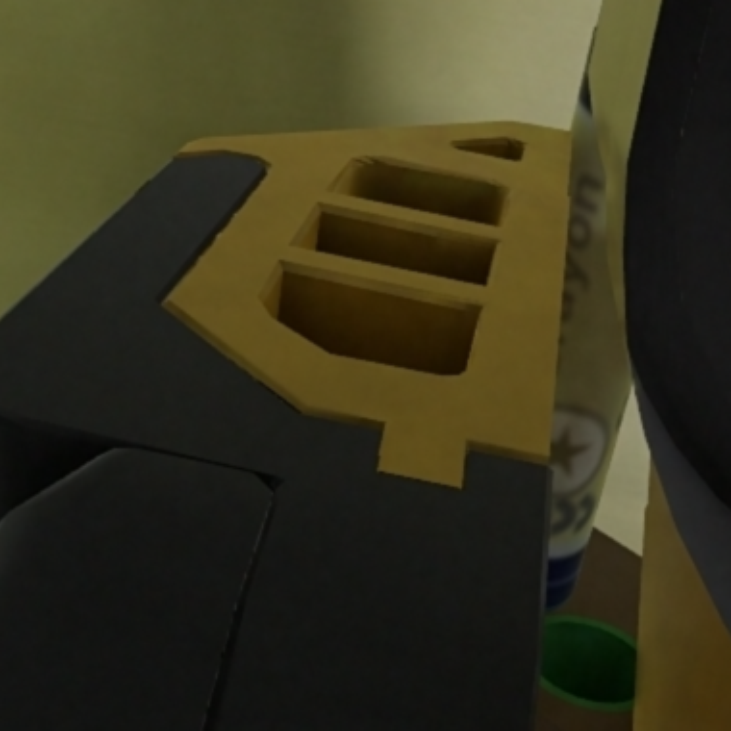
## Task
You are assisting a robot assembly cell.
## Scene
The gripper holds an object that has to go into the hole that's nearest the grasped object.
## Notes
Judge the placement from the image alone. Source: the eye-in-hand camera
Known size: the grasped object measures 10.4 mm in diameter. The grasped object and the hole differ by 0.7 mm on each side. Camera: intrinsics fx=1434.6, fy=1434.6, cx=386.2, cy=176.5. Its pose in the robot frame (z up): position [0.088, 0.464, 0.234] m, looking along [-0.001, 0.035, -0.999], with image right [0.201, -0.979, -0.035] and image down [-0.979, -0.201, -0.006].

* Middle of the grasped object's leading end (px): (519, 582)
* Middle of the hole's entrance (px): (588, 660)
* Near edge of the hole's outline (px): (580, 698)
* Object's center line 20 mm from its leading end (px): (563, 412)
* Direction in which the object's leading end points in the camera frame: [-0.16, 0.88, 0.44]
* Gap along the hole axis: 3.9 mm
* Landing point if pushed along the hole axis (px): (510, 617)
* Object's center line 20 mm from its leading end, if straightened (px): (564, 396)
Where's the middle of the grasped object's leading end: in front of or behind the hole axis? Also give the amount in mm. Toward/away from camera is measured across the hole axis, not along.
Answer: 3.1 mm behind
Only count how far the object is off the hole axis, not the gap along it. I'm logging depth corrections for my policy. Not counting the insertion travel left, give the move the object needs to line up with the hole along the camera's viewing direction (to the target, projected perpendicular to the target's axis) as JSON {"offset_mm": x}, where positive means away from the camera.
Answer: {"offset_mm": -3.1}
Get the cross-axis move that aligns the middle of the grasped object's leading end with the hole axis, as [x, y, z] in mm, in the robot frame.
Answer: [-1.3, -7.4, 4.1]
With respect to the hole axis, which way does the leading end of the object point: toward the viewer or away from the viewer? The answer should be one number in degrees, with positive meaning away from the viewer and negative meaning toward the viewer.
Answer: 8
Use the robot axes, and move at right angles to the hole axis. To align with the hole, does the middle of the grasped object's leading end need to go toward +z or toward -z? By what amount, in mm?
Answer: 4.1 mm +z
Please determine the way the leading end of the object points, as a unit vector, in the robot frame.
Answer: [-0.90, -0.01, -0.44]
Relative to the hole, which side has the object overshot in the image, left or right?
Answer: Left
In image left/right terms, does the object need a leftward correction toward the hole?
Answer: No
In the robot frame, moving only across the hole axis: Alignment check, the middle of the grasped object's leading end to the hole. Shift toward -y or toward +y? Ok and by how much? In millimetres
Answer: 7.4 mm -y
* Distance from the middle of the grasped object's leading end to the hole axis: 8.6 mm
